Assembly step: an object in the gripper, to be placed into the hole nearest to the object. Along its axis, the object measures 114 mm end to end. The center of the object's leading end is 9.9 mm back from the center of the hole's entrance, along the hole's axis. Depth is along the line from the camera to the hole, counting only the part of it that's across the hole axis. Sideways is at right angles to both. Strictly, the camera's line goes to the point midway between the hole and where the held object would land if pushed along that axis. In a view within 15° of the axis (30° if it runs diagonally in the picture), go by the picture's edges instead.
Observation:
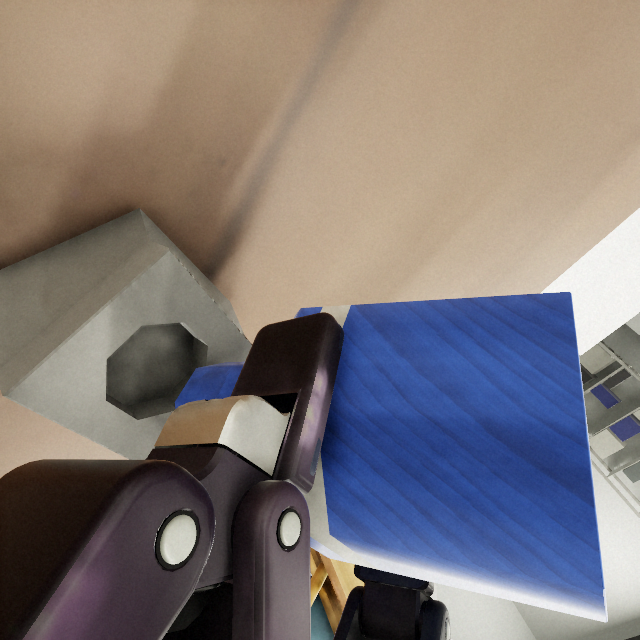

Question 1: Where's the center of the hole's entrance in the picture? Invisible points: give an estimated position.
[161, 370]
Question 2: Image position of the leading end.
[216, 409]
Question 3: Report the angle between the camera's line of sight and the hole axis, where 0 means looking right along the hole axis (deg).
34°
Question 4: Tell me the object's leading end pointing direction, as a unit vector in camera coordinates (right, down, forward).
[-0.82, 0.09, 0.56]
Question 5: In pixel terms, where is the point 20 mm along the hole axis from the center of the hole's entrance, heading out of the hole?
[187, 395]
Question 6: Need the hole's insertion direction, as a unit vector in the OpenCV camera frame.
[-0.70, -0.29, 0.65]
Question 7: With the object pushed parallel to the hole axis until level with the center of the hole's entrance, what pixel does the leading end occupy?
[203, 398]
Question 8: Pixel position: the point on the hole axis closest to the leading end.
[173, 382]
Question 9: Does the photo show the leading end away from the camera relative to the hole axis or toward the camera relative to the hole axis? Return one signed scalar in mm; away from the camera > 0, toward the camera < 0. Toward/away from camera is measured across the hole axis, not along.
22.8
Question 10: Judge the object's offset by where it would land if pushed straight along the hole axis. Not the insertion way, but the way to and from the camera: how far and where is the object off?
22.8 mm too far from the camera
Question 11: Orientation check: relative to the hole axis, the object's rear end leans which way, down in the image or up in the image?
up
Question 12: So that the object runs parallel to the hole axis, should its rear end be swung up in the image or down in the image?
down
